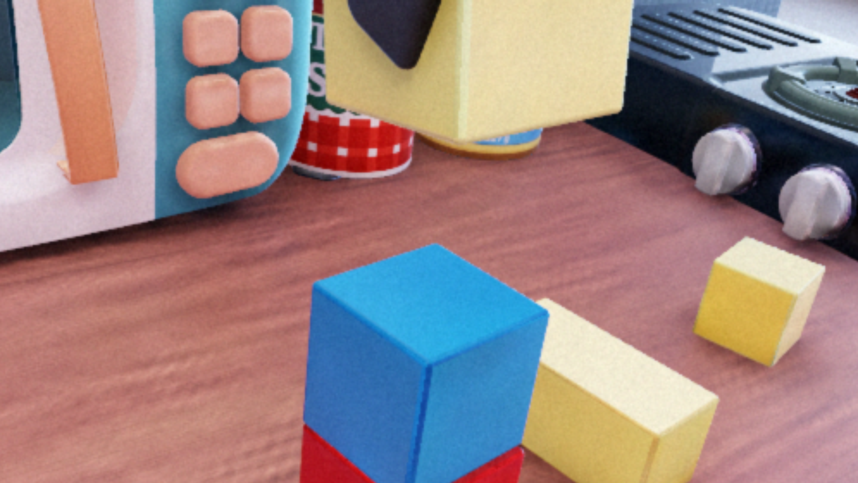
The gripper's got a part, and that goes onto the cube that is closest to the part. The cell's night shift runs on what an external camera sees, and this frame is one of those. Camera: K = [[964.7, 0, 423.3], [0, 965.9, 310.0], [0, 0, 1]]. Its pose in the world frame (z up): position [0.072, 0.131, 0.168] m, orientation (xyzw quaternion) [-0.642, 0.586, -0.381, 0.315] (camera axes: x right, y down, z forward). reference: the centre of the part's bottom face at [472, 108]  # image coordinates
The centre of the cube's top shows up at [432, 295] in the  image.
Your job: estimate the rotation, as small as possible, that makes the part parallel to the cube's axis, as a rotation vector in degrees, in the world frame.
[6, -6, 0]
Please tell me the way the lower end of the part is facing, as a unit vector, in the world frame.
[-0.11, -0.11, -0.99]
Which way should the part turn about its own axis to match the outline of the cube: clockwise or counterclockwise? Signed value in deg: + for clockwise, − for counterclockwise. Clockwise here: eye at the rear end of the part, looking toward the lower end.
-3.3
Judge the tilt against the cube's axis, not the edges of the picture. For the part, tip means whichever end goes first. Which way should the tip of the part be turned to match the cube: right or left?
Left
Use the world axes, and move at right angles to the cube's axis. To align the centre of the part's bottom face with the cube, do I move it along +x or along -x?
+x
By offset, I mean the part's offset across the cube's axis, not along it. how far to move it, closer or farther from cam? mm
farther, 10 mm
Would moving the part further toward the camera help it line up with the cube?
No
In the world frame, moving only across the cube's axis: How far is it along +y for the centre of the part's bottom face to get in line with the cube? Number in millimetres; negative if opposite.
+1
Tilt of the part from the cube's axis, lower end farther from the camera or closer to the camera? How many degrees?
6.1° closer
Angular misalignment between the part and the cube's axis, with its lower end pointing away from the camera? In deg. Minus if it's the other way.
-6.1
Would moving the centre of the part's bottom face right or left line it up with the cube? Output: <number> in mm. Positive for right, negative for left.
-2
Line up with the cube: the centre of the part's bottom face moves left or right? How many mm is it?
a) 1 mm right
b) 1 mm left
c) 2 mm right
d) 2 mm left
d
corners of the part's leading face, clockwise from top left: [320, 104], [482, 79], [625, 113], [458, 147]
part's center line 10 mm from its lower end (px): [475, 34]
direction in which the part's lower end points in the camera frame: [-0.02, 0.91, 0.41]
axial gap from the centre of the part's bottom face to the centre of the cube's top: 36 mm
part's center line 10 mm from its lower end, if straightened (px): [483, 36]
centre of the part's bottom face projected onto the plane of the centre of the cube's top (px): [438, 328]
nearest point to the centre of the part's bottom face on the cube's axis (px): [463, 85]
